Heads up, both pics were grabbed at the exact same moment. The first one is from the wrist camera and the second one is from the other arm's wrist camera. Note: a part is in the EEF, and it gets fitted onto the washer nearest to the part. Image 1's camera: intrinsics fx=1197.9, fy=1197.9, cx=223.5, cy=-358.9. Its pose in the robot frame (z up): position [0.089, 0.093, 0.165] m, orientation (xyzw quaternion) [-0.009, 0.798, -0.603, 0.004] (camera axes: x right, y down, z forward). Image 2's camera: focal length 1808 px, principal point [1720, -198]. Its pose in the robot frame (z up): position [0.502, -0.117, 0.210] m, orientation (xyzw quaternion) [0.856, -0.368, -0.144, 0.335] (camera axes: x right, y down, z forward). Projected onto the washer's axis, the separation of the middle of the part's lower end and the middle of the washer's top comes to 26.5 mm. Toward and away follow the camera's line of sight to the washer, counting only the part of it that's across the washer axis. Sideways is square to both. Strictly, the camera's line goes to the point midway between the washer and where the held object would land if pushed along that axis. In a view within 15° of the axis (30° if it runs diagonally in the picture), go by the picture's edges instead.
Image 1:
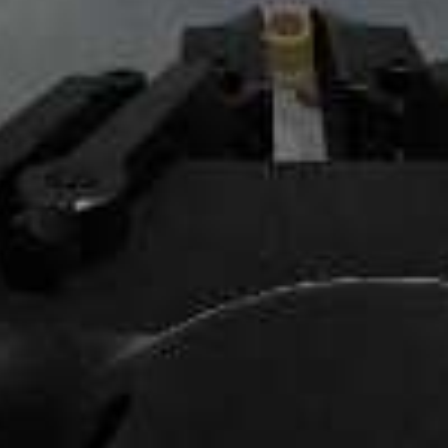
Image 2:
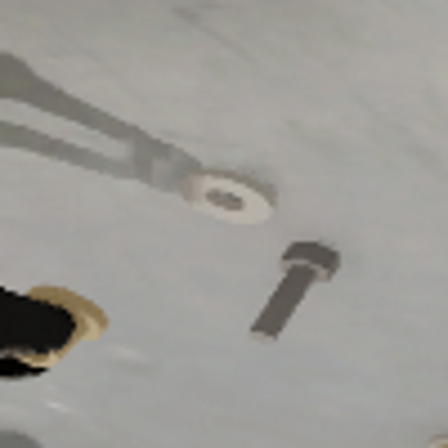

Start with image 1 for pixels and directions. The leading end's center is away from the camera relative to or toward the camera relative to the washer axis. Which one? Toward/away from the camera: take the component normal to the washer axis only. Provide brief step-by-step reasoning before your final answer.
Image 1: leading end at [285, 62], washer at [260, 146]
Image 2: leading end at [68, 309], washer at [225, 200]
Let g be the gap along the axis, d the offset away from image 1's camera, and s the offset to the right in image 1
s ≈ 4.6 mm
In image 1 it looks 14.3 mm out along the axis: 0.78 g + 0.62 d - 0.01 s = 14.3
In image 2 it looks -10.2 mm across the axis (right is positive): 1.0 d - 0.01 s = -10.2
Solving: g = 26.5 mm, d = -10.2 mm
Final answer: Toward
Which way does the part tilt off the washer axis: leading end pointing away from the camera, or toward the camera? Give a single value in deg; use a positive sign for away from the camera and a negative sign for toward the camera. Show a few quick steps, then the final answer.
Leading end at [285, 62]
10 mm back along its center line: [285, 20]
If it were straight, that would be at [286, 15]
The difference has a component of 4.2 px toward the camera
At about 3.15 px/mm, that's 4.2 / 3.15 = 1.3 mm
Its rear end leans asin(1.3 / 10) = 7° that way, so its leading end points away from the camera
Final answer: 7
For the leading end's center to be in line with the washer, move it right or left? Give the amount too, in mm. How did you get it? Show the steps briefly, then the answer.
Leading end at [285, 62], washer at [260, 146]
Gap along the axis ≈ 26.5 mm
Pushed straight on, it lands at [282, 182]
Its miss has a component of 23.4 px right
Scale that way ≈ 5.12 px/mm
Offset = 23.4 / 5.12 = 4.6 mm
Final answer: 4.6 mm left
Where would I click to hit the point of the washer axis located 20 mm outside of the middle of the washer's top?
[261, 59]
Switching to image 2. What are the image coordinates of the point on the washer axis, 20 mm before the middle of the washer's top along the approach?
[160, 289]
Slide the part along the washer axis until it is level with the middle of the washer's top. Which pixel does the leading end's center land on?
[160, 188]
